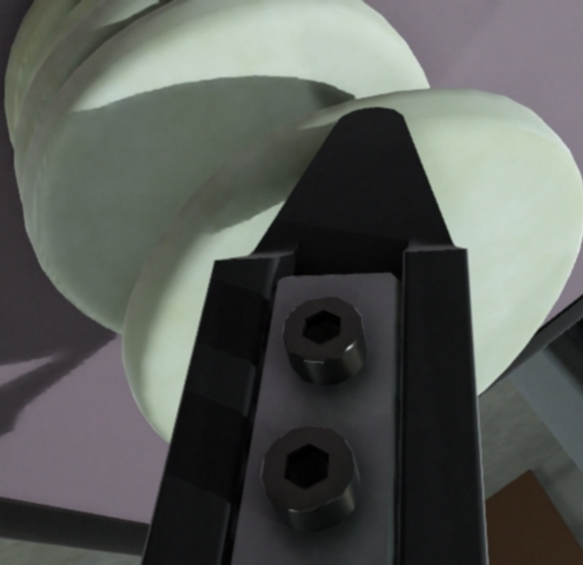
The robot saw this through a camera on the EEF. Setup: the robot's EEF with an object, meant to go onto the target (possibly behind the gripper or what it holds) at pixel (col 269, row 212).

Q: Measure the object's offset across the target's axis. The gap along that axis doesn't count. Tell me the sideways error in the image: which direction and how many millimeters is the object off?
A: Right, 7.4 mm
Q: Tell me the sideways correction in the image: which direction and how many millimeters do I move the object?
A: Left, 7.4 mm
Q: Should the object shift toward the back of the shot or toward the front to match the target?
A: Toward the front
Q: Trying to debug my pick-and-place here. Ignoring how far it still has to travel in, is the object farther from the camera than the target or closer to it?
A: Farther
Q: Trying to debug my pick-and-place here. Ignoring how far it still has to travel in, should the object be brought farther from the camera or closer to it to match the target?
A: Closer
